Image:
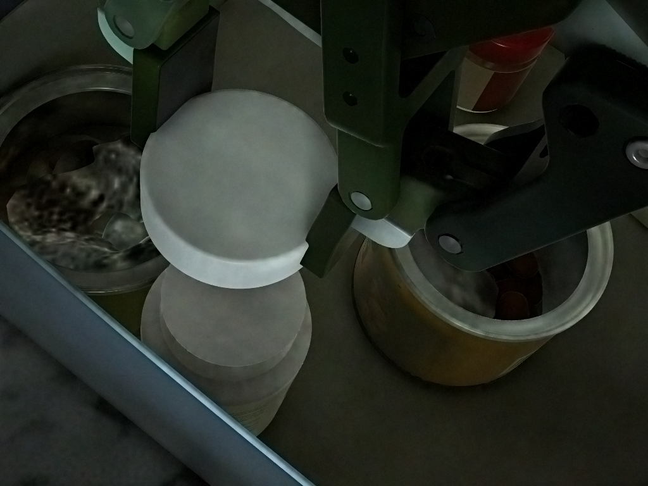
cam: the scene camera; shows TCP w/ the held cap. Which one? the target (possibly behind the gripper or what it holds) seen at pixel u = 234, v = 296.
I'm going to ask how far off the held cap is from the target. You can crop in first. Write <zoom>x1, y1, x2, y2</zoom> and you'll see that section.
<zoom>30, 50, 390, 410</zoom>
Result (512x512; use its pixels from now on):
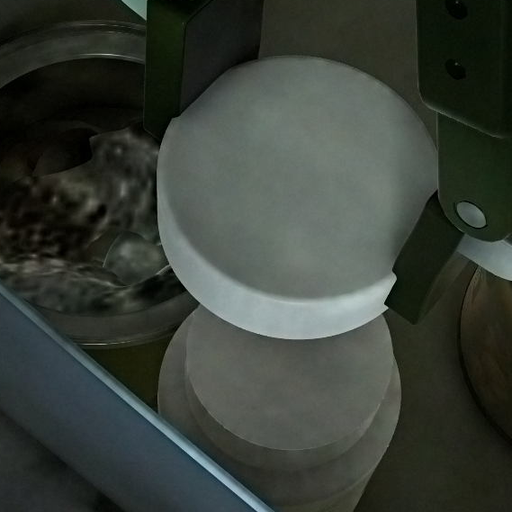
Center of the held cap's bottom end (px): (295, 215)
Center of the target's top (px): (291, 350)
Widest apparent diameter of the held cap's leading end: 271 px
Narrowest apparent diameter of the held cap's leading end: 237 px
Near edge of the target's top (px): (269, 449)
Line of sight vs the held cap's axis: 27.2 degrees
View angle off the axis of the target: 21.7 degrees
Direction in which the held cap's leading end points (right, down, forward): [-0.18, 0.40, 0.90]
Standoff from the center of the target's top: 36.1 mm
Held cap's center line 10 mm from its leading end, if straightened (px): (300, 187)
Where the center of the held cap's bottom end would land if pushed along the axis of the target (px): (278, 297)
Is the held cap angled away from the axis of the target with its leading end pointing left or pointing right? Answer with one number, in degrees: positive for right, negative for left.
0.0
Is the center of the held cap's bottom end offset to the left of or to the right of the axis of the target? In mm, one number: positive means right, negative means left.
-4.8
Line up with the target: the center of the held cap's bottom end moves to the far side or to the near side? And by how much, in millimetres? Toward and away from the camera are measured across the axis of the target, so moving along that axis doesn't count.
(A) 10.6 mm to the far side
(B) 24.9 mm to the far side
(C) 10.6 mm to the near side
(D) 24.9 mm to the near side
C
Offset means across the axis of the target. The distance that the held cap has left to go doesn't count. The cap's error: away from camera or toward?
Away from the camera.
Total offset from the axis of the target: 11.6 mm
